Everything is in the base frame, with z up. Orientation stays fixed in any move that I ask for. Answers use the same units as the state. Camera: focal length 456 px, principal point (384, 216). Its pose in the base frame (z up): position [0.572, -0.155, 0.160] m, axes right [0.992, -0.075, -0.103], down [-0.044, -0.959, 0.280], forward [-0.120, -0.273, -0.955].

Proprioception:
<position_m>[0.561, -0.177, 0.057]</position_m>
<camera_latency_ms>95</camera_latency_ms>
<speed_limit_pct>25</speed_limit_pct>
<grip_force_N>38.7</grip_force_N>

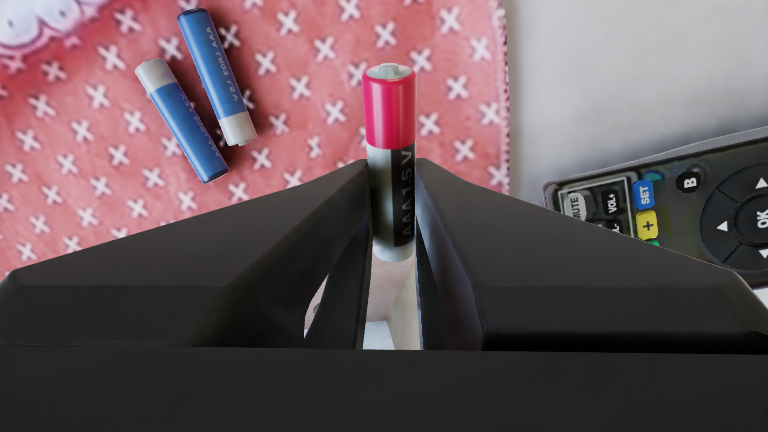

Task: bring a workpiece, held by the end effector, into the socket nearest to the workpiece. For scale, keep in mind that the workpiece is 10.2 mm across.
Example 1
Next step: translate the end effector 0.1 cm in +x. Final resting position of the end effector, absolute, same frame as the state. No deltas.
[0.562, -0.177, 0.057]

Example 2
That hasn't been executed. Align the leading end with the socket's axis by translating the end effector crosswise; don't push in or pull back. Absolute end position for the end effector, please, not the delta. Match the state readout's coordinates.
[0.544, -0.180, 0.062]
